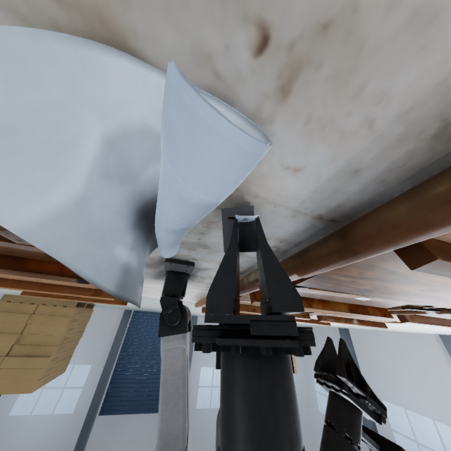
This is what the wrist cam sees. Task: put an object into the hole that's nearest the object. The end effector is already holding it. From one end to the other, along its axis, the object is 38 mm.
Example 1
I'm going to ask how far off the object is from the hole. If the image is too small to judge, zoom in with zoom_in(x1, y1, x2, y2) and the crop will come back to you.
zoom_in(190, 170, 290, 270)
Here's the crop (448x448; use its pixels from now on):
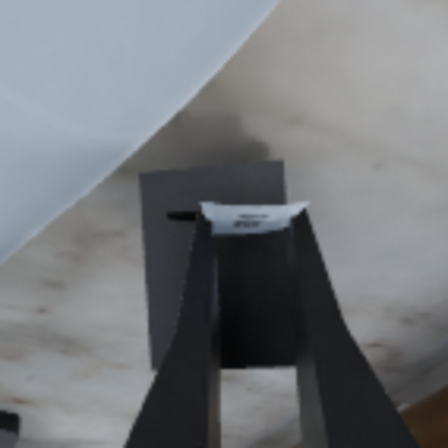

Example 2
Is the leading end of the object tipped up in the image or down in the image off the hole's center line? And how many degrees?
5° down

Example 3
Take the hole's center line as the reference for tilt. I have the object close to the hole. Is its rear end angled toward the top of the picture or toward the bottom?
Top
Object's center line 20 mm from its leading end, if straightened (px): (239, 228)
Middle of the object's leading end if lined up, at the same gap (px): (206, 215)

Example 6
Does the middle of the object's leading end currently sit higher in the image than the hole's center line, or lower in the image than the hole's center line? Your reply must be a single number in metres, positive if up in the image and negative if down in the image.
-0.0039

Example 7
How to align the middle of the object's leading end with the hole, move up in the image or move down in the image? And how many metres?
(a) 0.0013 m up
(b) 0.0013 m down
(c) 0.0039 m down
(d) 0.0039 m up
d
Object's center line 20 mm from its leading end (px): (253, 219)
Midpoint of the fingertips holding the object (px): (254, 222)
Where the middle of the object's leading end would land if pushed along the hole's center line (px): (249, 231)
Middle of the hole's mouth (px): (206, 215)
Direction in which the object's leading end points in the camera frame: [0.08, 0.10, 0.99]

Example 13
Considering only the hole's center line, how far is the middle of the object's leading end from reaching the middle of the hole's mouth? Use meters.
Unclear from nearly end-on: probably 0.0000 to 0.0070 m. A look from the side would help.

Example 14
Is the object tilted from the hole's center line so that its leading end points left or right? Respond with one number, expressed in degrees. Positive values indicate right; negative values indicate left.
-8
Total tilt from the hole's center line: 9°
